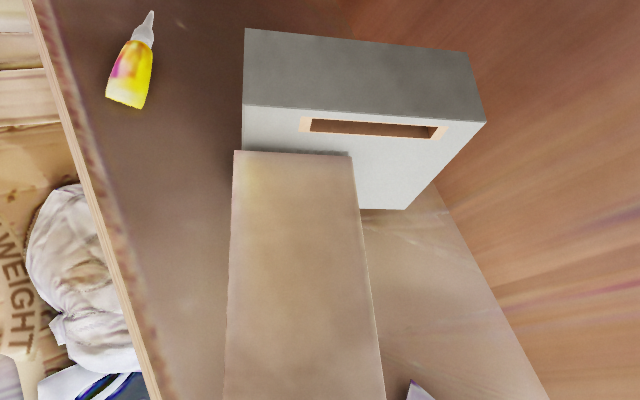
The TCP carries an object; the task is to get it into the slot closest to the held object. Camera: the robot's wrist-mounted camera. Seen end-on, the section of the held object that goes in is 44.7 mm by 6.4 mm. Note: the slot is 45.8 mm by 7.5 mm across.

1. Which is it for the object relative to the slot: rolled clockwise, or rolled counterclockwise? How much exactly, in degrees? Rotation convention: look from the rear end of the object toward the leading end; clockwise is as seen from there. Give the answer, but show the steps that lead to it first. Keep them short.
Across its leading end, its midline runs from (234, 151) to (350, 161)
Matched to the slot, that would run from (234, 153) to (351, 159)
So it's rolled about 3° clockwise
So: Clockwise, 3°
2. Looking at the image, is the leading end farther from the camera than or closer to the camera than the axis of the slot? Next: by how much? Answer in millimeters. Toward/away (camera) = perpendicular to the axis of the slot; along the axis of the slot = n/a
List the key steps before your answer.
Leading end at (294, 156), slot at (374, 129)
Gap along the axis ≈ 2.0 mm
Pushed straight in, it lands at (294, 152)
Its miss has a component of 15.5 px farther from the camera
Scale that way ≈ 1.51 px/mm
Offset = 15.5 / 1.51 = 10.3 mm
So: Farther, 10.3 mm
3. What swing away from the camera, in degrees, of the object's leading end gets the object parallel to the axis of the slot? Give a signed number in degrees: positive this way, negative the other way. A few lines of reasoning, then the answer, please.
If it were straight, the object would be seen about 59° from end-on
It's seen about 53° from end-on
Its rear end leans 59 - 53 = 6° closer to the camera, so its leading end points farther from the camera
So: -6
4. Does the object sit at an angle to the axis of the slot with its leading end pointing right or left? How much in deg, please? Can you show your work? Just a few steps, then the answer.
Leading end at (294, 156)
50 mm back along its center line: (301, 284)
If it were straight, that would be at (298, 288)
The difference has a component of 4.4 px right
At about 3.12 px/mm, that's 4.4 / 3.12 = 1.4 mm
Its rear end leans asin(1.4 / 50) = 2° that way, so its leading end points left
So: Left, 2°
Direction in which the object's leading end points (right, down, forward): [-0.08, -0.86, 0.50]
